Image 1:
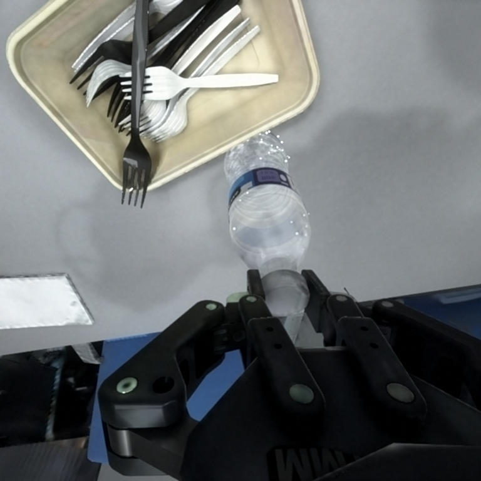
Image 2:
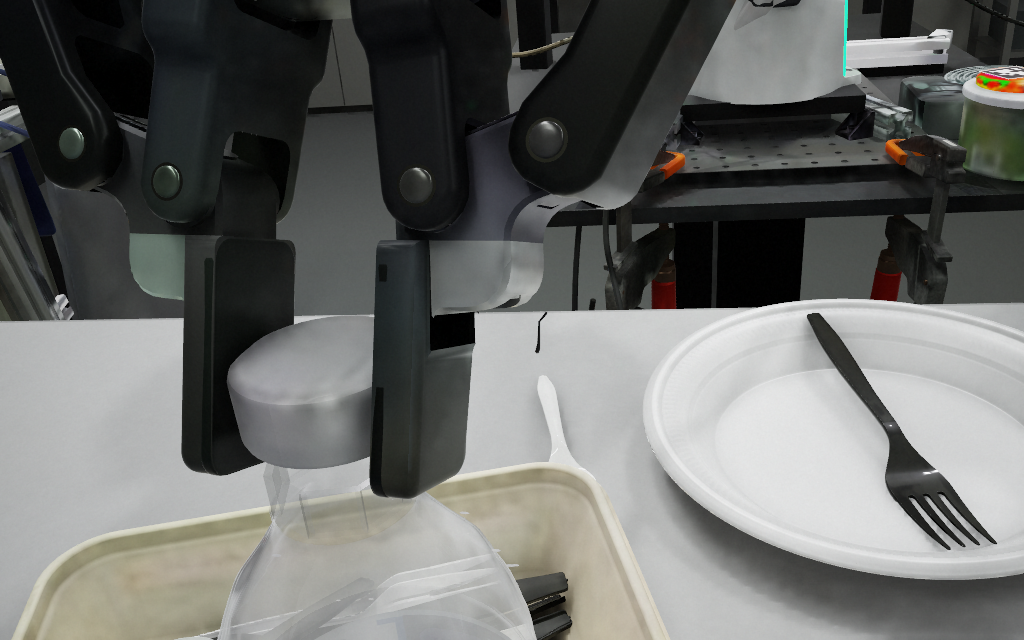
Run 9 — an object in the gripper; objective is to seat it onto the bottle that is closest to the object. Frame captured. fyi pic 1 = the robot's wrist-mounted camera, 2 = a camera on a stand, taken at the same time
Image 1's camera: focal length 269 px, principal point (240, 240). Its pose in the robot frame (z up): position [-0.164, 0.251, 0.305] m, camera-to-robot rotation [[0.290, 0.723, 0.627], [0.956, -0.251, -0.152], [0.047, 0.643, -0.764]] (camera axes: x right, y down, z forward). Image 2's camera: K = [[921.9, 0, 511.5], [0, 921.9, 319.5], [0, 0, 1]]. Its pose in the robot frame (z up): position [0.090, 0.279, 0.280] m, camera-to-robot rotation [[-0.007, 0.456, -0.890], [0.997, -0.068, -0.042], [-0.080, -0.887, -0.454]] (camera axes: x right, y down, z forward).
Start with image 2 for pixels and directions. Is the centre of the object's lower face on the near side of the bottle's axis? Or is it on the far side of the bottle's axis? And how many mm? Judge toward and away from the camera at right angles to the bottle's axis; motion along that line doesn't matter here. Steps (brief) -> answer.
Image 2: leading end at (334, 418), bottle at (337, 451)
Image 1: leading end at (281, 285), bottle at (280, 281)
Let g be the gap along the axis, d the offset away from image 2's camera, and s the offset to the right in image 2
s ≈ 0.6 mm
In image 2 it looks 5.3 mm out along the axis: 0.83 g + 0.55 d = 5.3
In image 1 it looks 2.6 mm out along the axis: 0.76 g - 0.61 d - 0.22 s = 2.6
Solving: g = 5.1 mm, d = 1.9 mm
Answer: 1.9 mm to the far side
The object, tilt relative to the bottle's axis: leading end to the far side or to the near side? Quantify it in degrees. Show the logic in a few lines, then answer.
If it were straight, the object would be seen about 59° from end-on
It's seen about 59° from end-on
Its tail end leans 59 - 59 = 0°
Answer: 0°
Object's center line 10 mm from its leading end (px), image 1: (283, 299)
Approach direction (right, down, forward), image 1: [-0.05, -0.64, 0.76]
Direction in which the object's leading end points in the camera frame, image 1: [-0.03, -0.64, 0.77]
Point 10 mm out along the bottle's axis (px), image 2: (326, 399)
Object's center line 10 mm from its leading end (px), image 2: (323, 365)
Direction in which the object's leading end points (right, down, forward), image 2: [0.09, 0.89, 0.44]
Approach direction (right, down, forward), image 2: [0.08, 0.89, 0.45]
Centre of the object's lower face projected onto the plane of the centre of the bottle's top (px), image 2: (339, 444)
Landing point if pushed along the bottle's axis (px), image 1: (279, 279)
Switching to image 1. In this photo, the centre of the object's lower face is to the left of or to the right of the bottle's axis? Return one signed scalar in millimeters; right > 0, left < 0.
-0.1
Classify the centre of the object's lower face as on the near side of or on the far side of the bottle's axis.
Near side
